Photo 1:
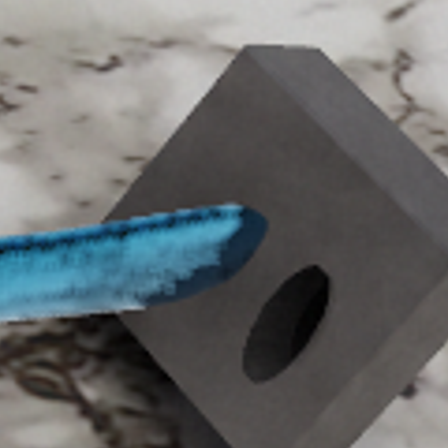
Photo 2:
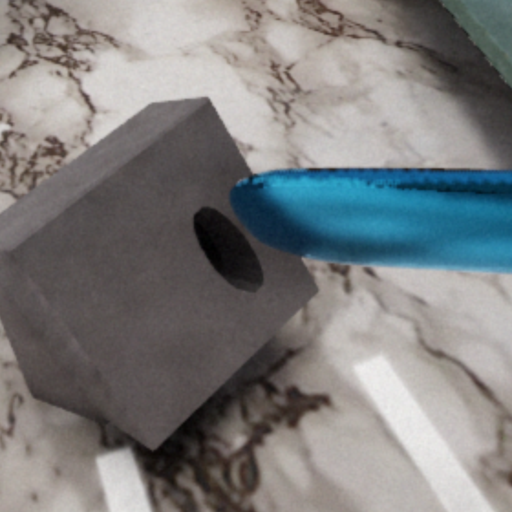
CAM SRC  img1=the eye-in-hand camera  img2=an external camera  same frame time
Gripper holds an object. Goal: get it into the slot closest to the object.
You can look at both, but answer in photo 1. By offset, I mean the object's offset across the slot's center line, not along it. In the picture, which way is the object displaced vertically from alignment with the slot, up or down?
Up

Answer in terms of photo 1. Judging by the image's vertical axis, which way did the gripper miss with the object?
Up

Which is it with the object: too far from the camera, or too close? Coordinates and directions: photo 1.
Too close to the camera, 5.7 mm.

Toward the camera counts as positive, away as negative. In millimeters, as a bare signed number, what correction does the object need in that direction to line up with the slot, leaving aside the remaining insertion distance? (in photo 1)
-5.7
